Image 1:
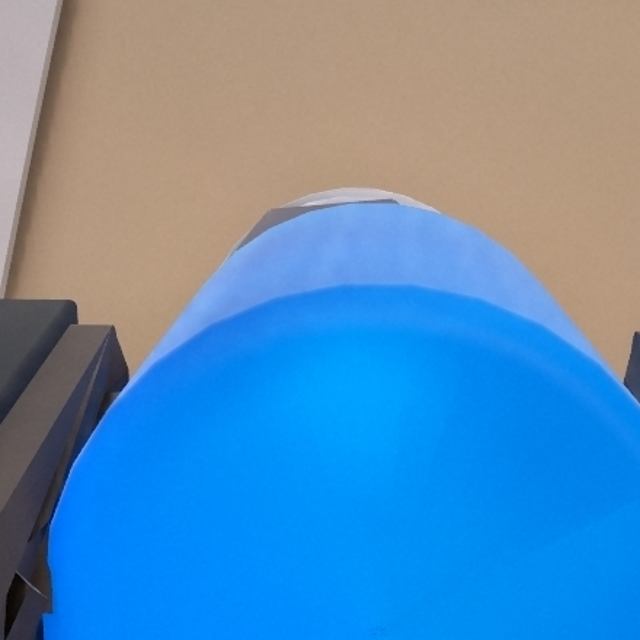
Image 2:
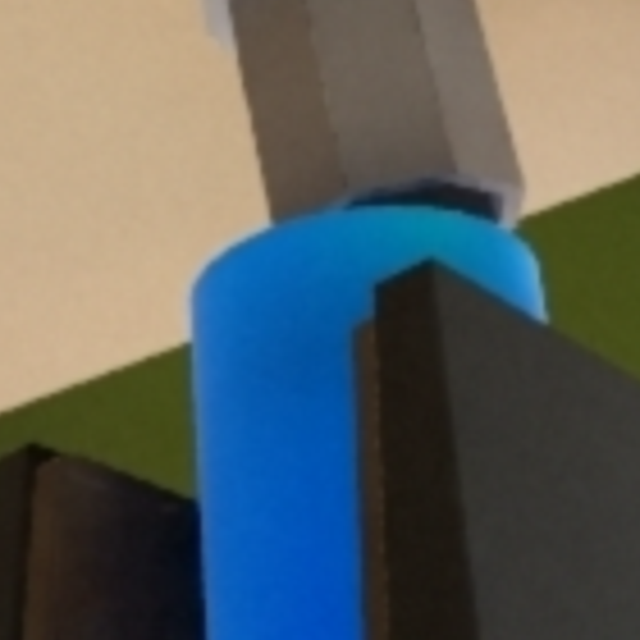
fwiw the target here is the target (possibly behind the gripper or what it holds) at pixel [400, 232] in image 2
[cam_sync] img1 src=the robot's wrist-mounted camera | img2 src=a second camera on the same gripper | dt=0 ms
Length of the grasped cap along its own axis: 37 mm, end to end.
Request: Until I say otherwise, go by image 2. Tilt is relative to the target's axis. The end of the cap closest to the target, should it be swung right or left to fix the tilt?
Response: It should be swung left.

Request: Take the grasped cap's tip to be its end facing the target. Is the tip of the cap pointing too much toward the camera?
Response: No

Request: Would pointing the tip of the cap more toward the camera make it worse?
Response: No

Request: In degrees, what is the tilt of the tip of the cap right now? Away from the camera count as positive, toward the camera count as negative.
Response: +6.7°

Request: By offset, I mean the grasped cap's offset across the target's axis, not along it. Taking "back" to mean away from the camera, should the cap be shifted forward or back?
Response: back

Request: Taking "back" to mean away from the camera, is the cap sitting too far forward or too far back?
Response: too far forward

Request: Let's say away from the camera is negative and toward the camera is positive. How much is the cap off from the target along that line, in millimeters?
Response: +1.8 mm

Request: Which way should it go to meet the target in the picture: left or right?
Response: Right
